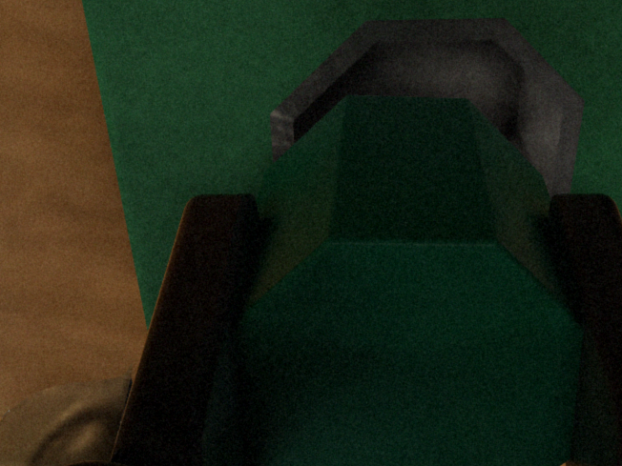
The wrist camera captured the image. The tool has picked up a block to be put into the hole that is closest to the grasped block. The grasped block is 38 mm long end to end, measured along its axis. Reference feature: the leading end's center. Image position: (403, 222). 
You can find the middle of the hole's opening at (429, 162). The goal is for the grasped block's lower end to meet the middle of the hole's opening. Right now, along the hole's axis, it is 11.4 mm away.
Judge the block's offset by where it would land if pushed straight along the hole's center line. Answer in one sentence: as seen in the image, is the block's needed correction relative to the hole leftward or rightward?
Its needed correction is rightward.

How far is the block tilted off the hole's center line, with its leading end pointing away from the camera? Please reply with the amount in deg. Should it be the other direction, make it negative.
+9.5

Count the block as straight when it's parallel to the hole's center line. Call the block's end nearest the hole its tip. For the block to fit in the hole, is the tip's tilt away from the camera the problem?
Yes

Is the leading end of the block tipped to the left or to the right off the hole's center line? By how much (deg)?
right, 5.2°

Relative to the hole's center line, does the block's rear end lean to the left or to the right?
left

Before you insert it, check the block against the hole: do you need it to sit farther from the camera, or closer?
Closer

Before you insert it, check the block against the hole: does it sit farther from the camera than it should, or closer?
Farther

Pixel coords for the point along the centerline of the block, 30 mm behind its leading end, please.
(407, 353)

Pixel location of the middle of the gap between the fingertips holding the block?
(405, 249)

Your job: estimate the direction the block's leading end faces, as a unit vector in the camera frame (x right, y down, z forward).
[-0.06, -0.49, 0.87]

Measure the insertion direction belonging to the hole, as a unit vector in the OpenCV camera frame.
[-0.19, -0.60, 0.78]

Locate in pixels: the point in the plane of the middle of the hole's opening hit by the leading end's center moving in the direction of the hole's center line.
(393, 177)

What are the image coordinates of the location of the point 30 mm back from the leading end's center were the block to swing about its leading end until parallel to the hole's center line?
(440, 379)
